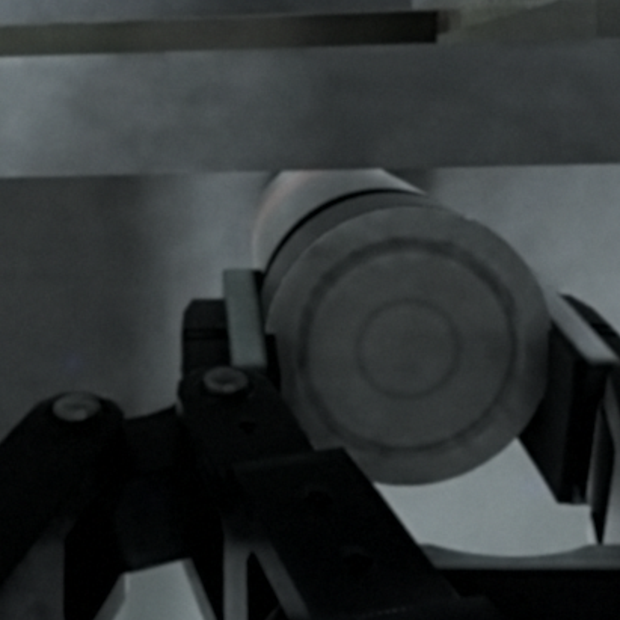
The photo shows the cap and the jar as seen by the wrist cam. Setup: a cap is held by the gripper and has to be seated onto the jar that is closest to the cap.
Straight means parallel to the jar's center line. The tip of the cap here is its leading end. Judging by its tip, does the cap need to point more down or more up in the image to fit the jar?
down
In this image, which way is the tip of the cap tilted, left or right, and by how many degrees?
Left, 3 degrees
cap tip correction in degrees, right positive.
3
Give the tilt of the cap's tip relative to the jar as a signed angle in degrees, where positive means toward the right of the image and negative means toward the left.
-3°
